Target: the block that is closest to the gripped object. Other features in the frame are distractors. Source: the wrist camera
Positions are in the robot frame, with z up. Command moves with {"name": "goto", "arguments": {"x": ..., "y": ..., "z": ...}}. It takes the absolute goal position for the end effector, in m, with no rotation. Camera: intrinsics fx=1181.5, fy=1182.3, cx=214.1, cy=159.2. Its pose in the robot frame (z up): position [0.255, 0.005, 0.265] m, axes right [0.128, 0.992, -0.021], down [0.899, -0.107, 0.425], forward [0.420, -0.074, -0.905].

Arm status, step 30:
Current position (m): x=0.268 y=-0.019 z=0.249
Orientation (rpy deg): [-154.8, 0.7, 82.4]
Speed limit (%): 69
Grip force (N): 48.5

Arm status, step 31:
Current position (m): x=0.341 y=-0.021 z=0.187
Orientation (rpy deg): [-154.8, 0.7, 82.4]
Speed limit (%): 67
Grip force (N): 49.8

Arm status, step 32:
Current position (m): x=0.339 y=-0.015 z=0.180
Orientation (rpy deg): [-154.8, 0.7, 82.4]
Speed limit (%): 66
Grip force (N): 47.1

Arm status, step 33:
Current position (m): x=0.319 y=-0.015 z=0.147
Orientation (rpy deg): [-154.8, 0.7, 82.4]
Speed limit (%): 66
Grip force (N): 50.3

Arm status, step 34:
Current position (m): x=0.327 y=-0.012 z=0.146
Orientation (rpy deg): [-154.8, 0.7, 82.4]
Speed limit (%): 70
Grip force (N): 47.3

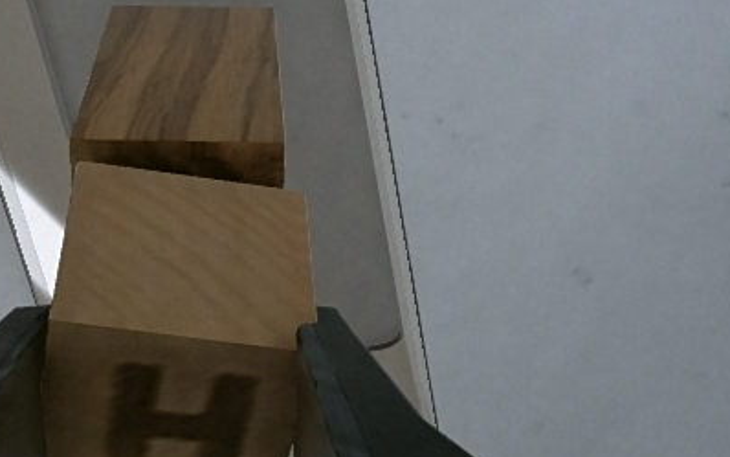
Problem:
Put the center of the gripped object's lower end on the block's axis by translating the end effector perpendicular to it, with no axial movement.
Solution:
{"name": "goto", "arguments": {"x": 0.326, "y": -0.012, "z": 0.146}}
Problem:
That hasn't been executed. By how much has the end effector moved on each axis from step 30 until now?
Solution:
x=0.059 y=0.007 z=-0.103
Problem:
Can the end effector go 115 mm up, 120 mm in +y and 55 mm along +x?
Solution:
{"name": "goto", "arguments": {"x": 0.382, "y": 0.108, "z": 0.261}}
